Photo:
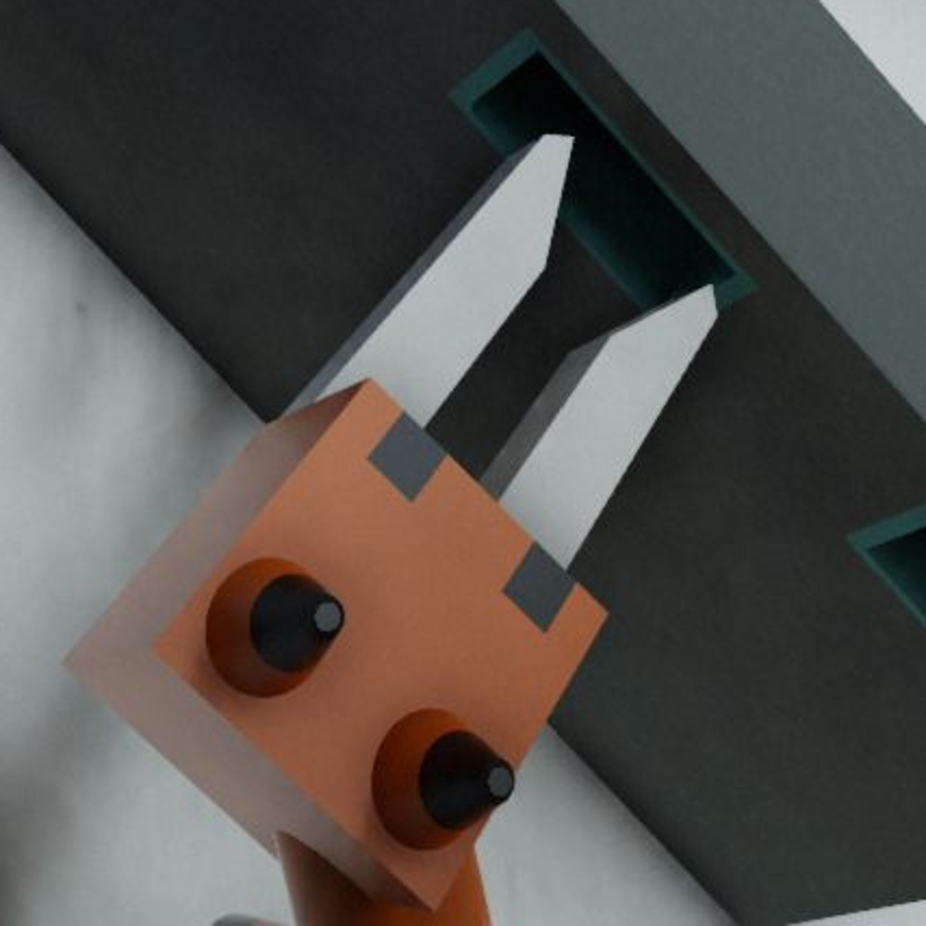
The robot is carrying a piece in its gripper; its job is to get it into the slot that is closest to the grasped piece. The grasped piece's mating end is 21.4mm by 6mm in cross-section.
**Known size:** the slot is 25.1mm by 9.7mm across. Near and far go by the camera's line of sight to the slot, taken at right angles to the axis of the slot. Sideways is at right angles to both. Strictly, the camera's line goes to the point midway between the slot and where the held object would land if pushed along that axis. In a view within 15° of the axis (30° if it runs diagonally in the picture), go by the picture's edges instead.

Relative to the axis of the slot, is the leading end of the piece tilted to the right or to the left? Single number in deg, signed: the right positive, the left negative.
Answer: 1
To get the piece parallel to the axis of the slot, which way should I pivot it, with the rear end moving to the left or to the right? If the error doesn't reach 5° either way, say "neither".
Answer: neither
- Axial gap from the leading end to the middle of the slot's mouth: 0.13 cm
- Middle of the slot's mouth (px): [600, 189]
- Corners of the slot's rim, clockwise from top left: [467, 107], [538, 50], [736, 274], [658, 319]
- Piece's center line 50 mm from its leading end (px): [238, 749]
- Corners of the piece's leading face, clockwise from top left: [523, 147], [561, 123], [723, 295], [680, 312]
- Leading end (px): [622, 220]
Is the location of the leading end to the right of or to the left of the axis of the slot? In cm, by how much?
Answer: Right, 0.31 cm
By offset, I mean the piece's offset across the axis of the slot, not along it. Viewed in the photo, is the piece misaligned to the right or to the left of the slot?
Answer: Right
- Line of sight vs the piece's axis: 54°
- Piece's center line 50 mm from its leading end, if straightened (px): [299, 695]
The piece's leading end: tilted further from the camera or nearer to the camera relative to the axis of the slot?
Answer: Nearer
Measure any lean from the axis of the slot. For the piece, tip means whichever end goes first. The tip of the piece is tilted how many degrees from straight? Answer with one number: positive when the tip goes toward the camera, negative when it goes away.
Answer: +14°
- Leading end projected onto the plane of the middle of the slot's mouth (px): [628, 213]
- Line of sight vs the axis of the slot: 39°
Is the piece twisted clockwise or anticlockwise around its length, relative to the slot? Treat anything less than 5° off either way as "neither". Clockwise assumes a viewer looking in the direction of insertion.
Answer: neither
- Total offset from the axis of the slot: 0.31 cm
